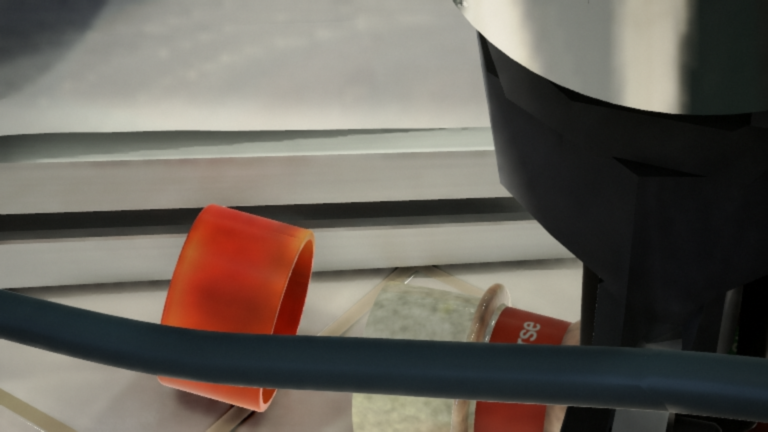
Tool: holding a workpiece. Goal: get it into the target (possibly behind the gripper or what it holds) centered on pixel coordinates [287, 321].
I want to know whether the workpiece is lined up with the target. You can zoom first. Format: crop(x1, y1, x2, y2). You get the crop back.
crop(170, 112, 490, 432)
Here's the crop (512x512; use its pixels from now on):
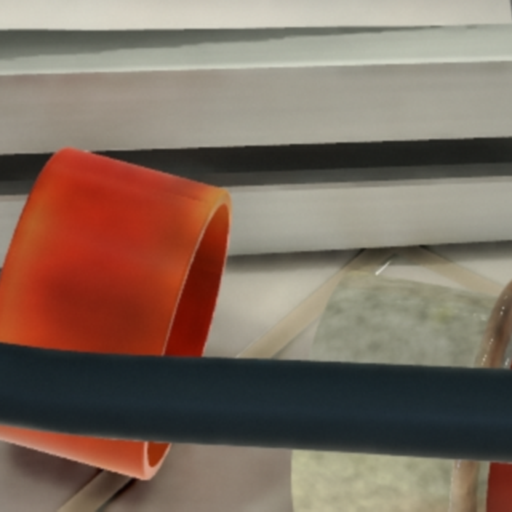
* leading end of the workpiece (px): (332, 402)
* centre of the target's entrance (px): (188, 335)
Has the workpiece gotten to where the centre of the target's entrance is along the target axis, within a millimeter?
no
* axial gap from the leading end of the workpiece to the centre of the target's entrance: 22.5 mm
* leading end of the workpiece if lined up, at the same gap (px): (340, 377)
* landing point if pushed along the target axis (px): (180, 360)
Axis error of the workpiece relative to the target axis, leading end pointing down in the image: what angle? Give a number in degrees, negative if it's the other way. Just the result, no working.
5
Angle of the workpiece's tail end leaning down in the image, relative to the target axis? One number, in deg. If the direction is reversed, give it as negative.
-5
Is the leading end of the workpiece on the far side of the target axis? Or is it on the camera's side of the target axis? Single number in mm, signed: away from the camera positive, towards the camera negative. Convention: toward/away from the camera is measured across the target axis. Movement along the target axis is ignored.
-1.5
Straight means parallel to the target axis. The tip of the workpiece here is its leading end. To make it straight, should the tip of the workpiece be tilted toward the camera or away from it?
The tip should be tilted 9° toward the camera.
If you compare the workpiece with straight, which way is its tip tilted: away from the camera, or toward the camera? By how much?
Away from the camera, 9 degrees
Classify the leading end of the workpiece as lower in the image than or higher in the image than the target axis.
lower
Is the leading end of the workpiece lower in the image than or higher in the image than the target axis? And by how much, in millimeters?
3.8 mm lower
